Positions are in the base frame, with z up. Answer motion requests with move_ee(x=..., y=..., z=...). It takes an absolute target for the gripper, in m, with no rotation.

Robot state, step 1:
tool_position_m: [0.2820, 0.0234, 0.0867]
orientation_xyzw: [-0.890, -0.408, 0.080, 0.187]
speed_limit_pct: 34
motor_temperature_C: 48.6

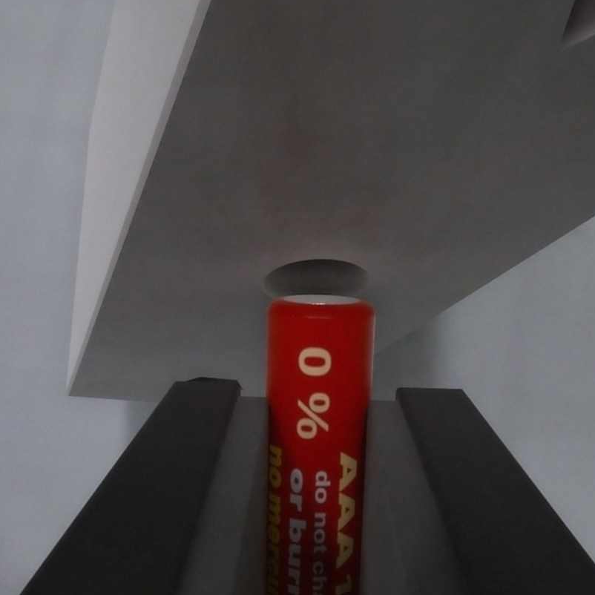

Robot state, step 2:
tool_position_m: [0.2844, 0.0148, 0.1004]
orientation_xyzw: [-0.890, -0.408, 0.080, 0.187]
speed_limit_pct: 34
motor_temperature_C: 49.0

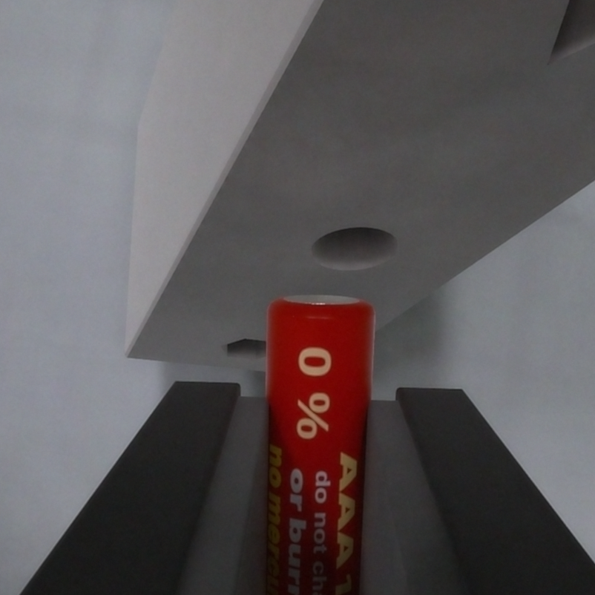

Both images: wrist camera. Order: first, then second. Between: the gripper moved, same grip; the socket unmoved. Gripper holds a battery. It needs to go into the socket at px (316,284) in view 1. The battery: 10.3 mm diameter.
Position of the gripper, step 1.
[0.2820, 0.0234, 0.0867]

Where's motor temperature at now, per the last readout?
49.0 C
